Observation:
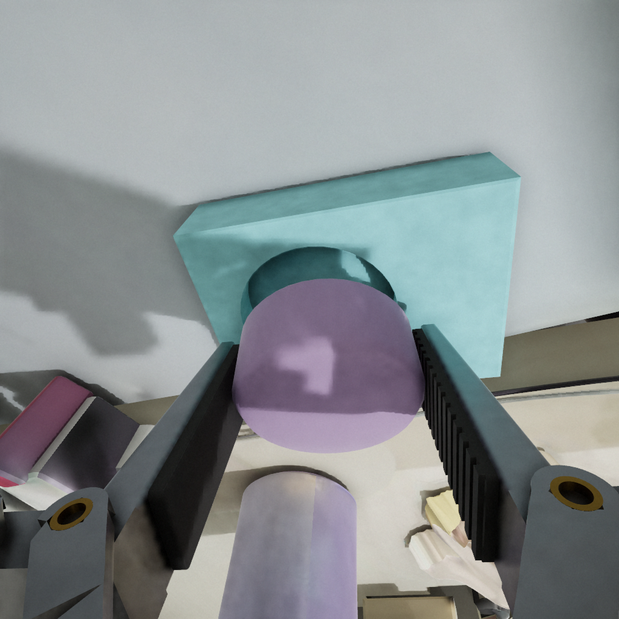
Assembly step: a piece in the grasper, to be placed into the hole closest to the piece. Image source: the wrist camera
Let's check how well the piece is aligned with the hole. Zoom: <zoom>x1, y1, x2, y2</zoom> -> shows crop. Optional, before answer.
<zoom>190, 140, 530, 480</zoom>
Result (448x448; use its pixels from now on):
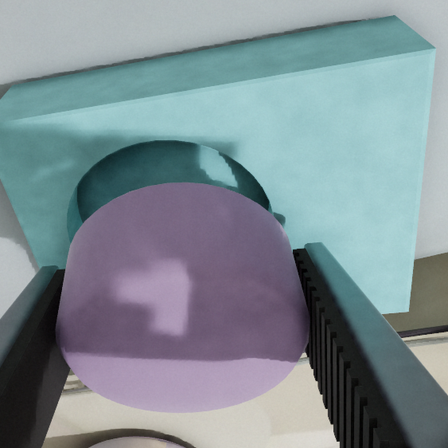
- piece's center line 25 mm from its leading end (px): [182, 350]
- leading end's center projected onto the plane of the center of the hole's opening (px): [180, 235]
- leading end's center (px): [179, 265]
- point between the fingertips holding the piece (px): [182, 285]

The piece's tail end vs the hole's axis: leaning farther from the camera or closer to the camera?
farther
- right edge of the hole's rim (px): [273, 242]
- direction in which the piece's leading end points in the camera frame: [0.00, -0.68, 0.73]

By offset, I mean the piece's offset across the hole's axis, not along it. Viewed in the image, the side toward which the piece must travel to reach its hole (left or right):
Left

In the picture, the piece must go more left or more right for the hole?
More left

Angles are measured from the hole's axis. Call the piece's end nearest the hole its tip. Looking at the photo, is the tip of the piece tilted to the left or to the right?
To the left.

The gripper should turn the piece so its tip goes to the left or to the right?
So the tip goes to the right.
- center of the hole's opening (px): [169, 234]
